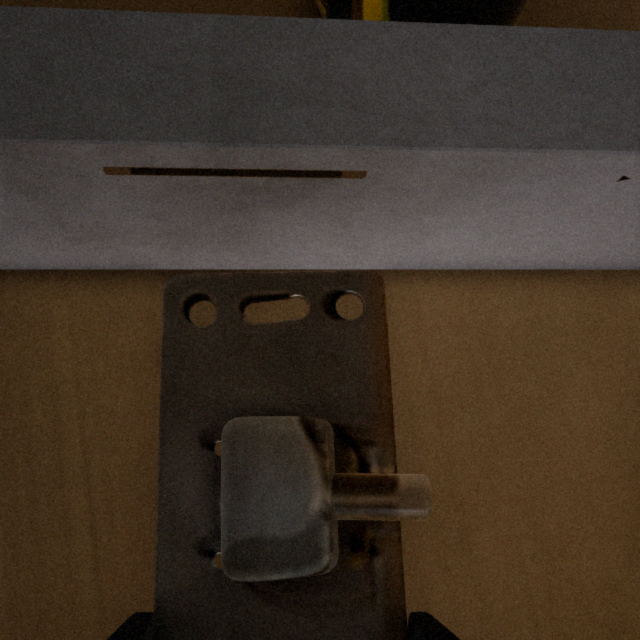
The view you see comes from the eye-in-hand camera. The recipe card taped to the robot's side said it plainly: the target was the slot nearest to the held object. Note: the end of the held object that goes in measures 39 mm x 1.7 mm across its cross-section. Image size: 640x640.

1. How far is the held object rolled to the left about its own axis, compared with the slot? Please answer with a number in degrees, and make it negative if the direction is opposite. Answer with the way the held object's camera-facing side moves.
6
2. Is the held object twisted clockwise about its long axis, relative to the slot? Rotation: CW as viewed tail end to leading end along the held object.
no
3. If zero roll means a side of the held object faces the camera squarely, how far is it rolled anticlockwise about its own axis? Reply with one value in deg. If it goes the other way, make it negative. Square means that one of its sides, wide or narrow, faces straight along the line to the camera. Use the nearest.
4
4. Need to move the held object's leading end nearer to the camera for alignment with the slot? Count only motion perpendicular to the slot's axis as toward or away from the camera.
no
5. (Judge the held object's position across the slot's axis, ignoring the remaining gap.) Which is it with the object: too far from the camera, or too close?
Too close to the camera, 3.9 mm.
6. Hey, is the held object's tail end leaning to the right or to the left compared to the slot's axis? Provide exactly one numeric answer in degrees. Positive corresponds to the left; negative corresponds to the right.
0
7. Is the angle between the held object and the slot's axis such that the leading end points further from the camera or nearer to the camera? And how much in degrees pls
0°
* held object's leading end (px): [272, 270]
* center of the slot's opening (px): [237, 172]
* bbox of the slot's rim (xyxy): [128, 167, 343, 177]
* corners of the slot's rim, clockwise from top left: [128, 167], [343, 171], [341, 177], [130, 174]
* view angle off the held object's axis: 71°
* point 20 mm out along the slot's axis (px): [238, 273]
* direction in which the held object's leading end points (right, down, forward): [-0.04, -0.97, 0.26]
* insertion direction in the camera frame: [-0.03, -0.97, 0.25]
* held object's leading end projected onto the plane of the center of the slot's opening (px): [270, 163]
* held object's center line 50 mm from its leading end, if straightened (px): [277, 569]
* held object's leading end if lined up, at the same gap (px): [238, 277]
